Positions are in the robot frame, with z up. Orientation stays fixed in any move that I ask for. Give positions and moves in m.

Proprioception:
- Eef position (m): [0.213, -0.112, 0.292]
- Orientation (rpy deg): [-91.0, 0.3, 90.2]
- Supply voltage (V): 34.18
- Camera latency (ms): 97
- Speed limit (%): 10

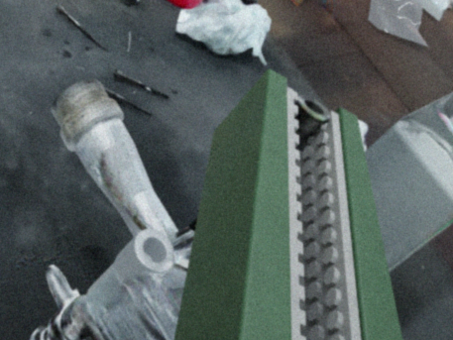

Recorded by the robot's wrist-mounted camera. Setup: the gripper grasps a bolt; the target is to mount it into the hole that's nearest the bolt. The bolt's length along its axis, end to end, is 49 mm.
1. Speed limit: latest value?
10%
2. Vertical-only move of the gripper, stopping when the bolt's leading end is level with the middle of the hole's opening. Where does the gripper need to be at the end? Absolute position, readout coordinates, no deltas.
[0.213, -0.112, 0.280]
